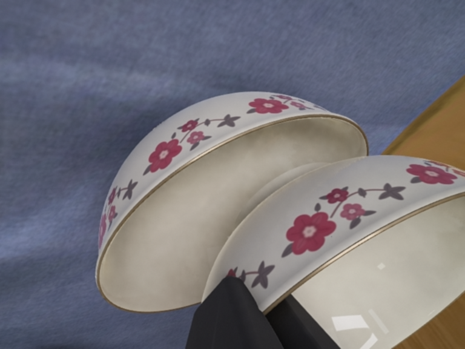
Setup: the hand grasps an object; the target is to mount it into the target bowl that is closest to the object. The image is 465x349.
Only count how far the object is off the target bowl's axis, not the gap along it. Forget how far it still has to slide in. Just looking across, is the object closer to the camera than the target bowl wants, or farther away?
closer
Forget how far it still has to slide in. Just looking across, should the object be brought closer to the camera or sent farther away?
farther away
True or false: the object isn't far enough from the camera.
True
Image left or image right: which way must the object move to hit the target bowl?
Image left
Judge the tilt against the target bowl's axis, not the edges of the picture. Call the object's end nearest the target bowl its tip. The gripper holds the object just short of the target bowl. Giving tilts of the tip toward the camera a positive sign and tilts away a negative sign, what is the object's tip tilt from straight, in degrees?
-5.9°
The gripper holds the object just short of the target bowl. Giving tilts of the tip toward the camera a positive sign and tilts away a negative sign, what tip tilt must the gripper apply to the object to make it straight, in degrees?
+5.9°
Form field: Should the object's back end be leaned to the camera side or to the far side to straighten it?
The back end should be leaned 5.9° to the far side.
